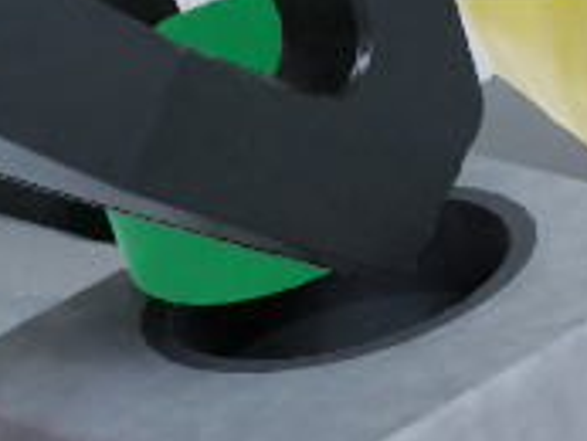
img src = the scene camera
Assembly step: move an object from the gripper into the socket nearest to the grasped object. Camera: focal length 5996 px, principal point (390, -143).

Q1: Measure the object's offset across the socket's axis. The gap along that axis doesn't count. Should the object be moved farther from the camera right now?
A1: No
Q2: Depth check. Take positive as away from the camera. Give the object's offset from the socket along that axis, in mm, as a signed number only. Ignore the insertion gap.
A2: +3.6
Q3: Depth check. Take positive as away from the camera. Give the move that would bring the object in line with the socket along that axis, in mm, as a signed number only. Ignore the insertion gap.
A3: -3.6
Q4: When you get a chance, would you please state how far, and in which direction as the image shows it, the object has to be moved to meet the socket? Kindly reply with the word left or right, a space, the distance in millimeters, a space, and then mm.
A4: right 2.8 mm
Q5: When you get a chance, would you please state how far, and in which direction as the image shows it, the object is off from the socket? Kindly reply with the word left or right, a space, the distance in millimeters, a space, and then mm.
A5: left 2.8 mm
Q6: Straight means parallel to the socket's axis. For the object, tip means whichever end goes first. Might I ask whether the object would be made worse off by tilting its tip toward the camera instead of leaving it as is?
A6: No
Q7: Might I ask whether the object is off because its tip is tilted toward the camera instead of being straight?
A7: No
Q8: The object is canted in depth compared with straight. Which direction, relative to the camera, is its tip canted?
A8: Away from the camera
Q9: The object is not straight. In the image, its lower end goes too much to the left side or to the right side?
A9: right
